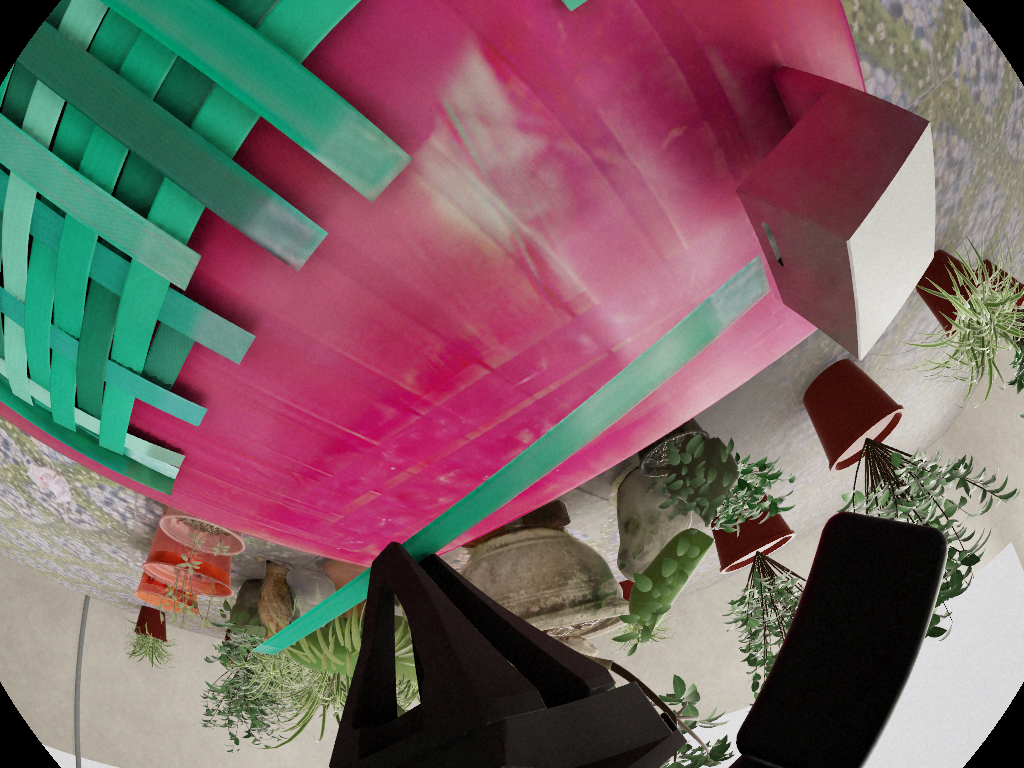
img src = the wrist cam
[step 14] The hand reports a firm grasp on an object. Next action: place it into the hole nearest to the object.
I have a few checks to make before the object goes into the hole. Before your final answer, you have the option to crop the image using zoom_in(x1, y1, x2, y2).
zoom_in(630, 220, 870, 460)
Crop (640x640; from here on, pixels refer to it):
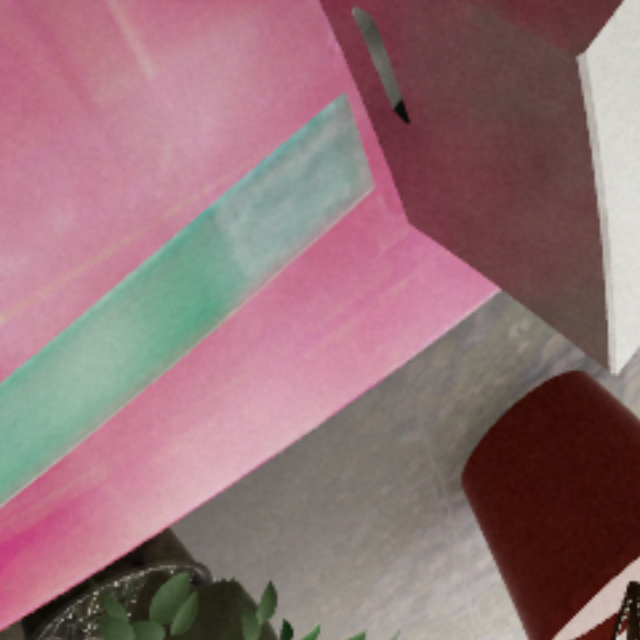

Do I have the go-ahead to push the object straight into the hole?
Not yet. Swing the object's tail end 4° toward the bottom of the picture, pivoting on its leading end. Shift the object 3.1 mm toward the top of the picture and 4.6 mm toward the viewer. Then slide it straight in.
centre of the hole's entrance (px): [385, 69]
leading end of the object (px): [361, 142]
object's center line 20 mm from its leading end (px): [229, 263]
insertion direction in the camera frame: [0.67, -0.69, -0.28]
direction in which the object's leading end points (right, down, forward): [0.72, -0.64, -0.26]
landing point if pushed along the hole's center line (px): [396, 102]
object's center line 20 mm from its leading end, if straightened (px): [238, 275]
